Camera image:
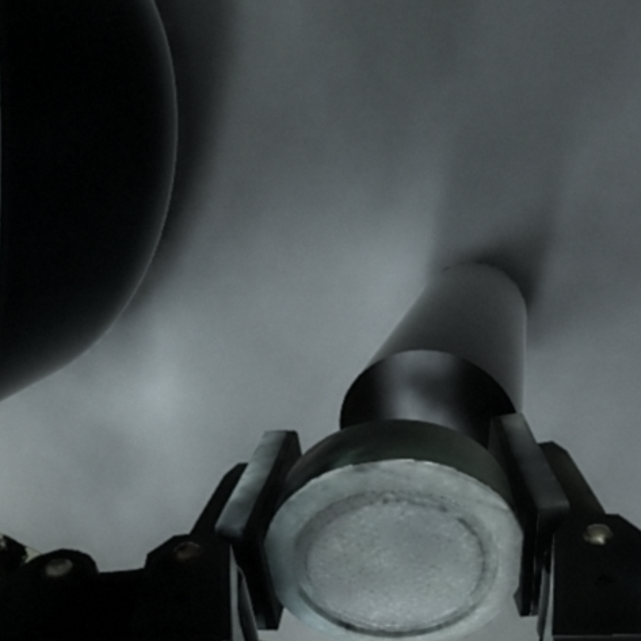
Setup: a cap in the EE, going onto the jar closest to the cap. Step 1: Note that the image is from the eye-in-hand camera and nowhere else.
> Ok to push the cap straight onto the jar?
No. Swing the cap's back end 13° left and 5° farther from the camera, pivoting on its leading end. Then push it straight on.
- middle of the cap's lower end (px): (396, 521)
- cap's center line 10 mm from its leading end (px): (394, 560)
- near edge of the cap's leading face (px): (433, 423)
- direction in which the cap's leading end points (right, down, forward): [0.12, -0.25, 0.96]
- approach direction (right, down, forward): [0.35, -0.26, 0.90]
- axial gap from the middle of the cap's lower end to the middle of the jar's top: 28.8 mm
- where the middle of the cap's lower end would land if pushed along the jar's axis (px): (428, 439)
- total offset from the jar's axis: 0.7 mm
